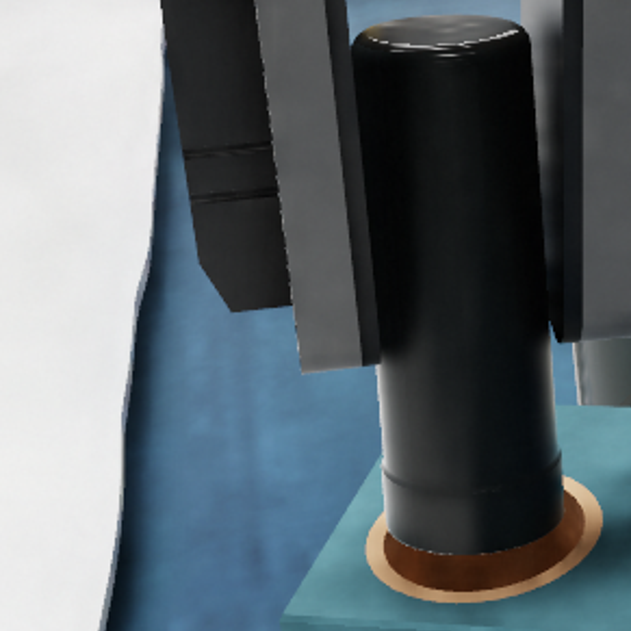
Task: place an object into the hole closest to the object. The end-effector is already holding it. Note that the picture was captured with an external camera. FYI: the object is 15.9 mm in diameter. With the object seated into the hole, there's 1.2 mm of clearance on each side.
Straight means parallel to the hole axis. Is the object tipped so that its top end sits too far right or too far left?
right

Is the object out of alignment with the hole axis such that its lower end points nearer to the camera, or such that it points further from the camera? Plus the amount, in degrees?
Nearer, 9°
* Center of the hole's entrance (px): (484, 531)
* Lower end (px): (476, 518)
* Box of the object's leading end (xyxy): [386, 482, 564, 556]
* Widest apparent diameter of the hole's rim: 203 px
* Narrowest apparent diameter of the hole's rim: 112 px
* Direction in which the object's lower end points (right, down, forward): [0.02, 0.93, 0.36]
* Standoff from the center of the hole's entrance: 2 mm
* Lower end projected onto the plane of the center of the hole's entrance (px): (478, 532)
